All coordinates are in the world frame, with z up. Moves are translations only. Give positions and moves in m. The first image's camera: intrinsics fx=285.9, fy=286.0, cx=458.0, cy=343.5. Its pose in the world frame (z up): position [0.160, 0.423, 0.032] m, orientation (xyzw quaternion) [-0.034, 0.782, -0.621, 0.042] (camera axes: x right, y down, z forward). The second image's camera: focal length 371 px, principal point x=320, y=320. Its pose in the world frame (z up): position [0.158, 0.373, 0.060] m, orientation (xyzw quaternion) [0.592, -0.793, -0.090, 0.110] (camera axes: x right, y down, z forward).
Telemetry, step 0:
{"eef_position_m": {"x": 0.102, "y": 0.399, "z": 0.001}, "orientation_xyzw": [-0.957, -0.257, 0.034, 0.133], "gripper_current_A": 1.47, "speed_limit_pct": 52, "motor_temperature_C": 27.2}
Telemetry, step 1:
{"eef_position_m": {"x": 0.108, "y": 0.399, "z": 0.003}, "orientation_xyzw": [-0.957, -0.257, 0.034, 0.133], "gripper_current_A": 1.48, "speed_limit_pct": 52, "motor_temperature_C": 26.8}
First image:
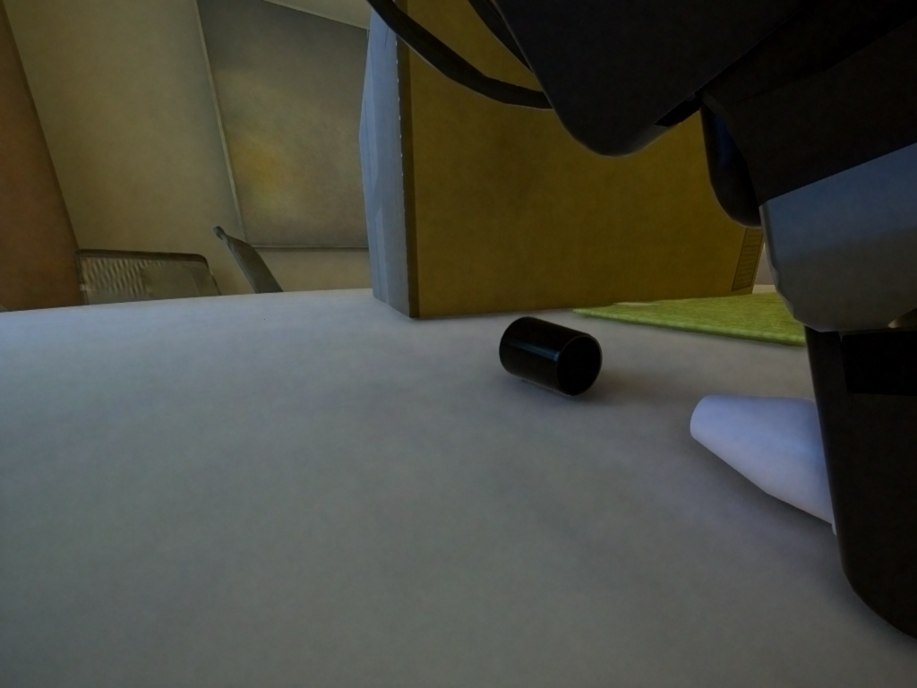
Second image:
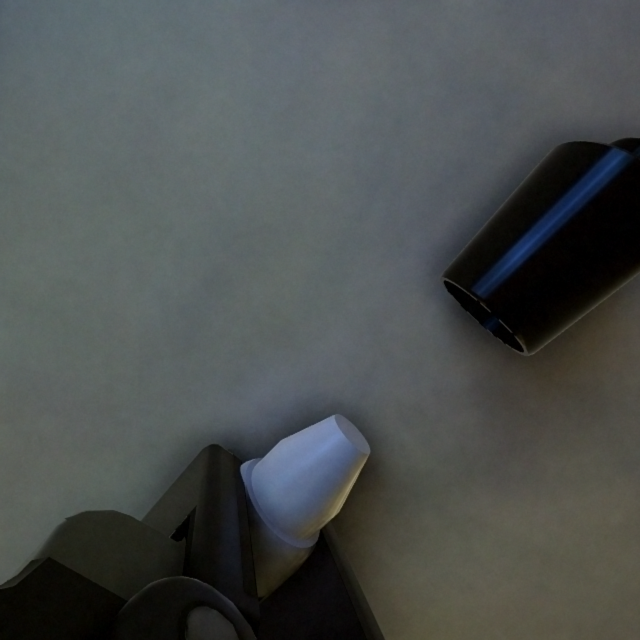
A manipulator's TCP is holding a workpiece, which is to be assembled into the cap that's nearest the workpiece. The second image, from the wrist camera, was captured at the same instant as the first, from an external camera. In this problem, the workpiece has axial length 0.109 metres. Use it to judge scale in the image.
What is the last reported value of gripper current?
1.48 A
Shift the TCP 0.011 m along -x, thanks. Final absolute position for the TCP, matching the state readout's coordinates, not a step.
{"x": 0.097, "y": 0.399, "z": 0.003}
